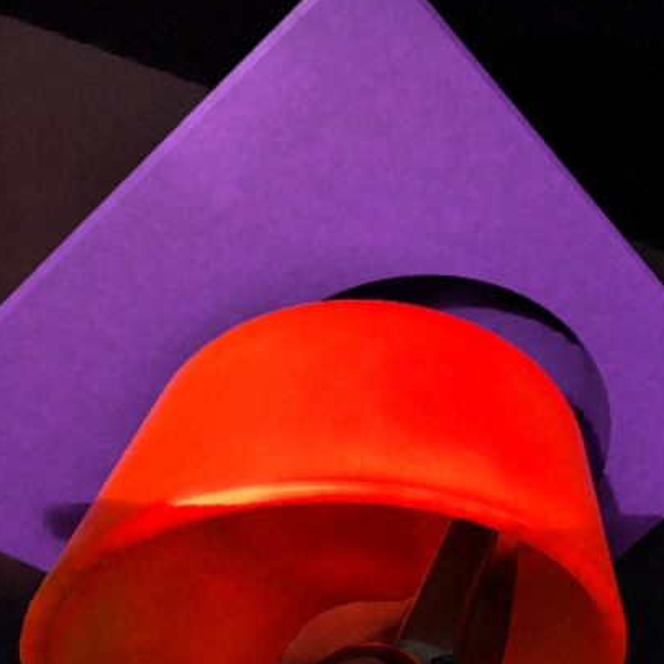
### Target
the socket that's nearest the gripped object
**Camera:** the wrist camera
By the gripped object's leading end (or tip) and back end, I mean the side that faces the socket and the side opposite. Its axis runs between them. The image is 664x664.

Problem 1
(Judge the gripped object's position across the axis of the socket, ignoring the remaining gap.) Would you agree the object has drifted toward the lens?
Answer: Yes
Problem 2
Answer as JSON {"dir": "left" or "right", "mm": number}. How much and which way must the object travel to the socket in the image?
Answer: {"dir": "right", "mm": 7.1}
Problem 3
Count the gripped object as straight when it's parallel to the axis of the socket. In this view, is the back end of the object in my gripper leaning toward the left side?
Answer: Yes
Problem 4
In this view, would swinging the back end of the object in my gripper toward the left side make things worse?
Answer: Yes
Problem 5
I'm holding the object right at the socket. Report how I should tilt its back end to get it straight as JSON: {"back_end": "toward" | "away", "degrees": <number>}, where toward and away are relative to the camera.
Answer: {"back_end": "toward", "degrees": 10}
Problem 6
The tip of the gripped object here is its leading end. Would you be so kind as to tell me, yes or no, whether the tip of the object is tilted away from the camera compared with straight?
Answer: No
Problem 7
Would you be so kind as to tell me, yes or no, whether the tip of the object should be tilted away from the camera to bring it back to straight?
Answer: Yes
